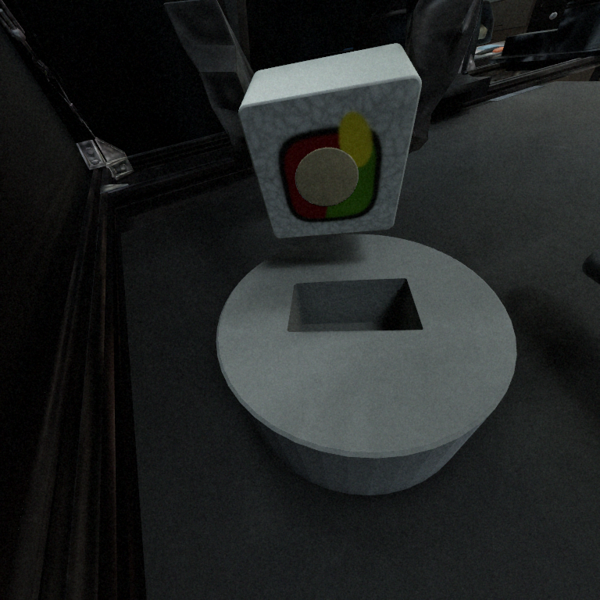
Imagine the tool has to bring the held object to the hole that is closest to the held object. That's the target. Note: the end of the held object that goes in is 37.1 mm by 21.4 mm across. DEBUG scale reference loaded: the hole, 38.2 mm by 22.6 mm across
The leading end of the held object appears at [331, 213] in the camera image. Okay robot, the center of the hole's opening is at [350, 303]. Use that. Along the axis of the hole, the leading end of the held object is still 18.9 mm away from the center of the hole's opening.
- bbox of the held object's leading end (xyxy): [275, 189, 392, 239]
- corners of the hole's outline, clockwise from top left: [294, 282], [406, 277], [423, 329], [286, 332]
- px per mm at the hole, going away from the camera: 2.2
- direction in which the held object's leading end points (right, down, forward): [0.15, 0.56, 0.82]
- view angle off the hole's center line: 45.2 degrees
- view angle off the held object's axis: 52.1 degrees
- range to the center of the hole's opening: 8.3 cm
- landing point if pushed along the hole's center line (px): [333, 260]
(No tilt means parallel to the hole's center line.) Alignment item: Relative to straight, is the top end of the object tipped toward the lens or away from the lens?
The top end is tipped 12.2° toward the lens.
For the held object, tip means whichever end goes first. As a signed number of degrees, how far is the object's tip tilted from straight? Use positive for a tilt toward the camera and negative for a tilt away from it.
-12.2°
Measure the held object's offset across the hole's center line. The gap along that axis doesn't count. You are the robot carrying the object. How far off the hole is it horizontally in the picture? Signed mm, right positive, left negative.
-5.3 mm
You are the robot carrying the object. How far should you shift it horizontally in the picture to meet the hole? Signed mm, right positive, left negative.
+5.3 mm
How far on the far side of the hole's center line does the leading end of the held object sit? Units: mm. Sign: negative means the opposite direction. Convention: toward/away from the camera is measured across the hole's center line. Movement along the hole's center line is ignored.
+23.7
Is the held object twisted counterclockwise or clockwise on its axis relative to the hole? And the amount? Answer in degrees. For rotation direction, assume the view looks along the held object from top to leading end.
0.1 degrees counterclockwise
